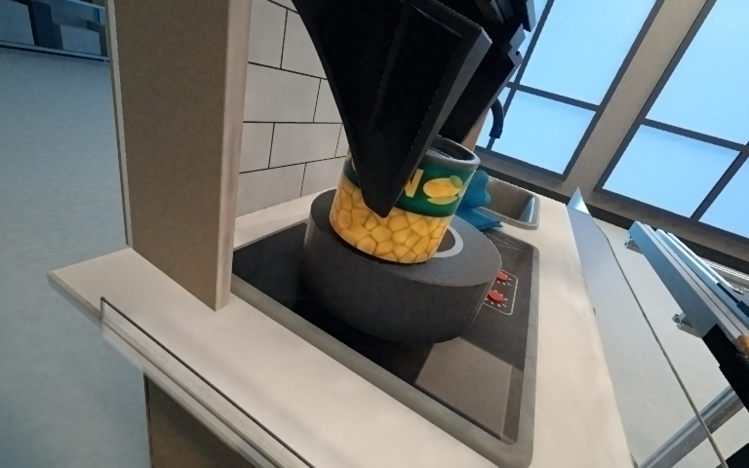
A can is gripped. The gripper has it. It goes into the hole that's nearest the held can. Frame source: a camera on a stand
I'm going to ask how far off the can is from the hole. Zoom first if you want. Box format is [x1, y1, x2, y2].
[250, 110, 590, 450]
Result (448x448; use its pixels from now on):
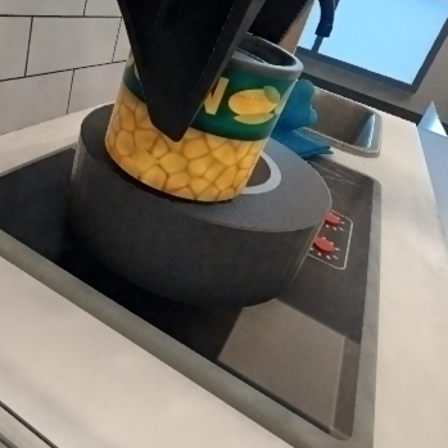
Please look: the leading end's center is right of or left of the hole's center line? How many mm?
13 mm left
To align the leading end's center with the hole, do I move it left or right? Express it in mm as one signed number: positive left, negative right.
-13
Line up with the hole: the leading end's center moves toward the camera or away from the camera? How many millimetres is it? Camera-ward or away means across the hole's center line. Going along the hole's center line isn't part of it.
27 mm away
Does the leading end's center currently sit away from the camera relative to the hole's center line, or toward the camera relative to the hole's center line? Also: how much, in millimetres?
27 mm toward
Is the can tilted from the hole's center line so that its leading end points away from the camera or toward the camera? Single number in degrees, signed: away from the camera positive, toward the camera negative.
+1
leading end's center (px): [176, 157]
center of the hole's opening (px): [207, 151]
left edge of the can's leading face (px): [108, 131]
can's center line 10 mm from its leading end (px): [183, 137]
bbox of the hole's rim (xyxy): [143, 122, 270, 186]
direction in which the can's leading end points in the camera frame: [-0.30, 0.84, 0.46]
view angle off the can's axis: 64°
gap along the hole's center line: 4 mm
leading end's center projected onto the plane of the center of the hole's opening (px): [174, 164]
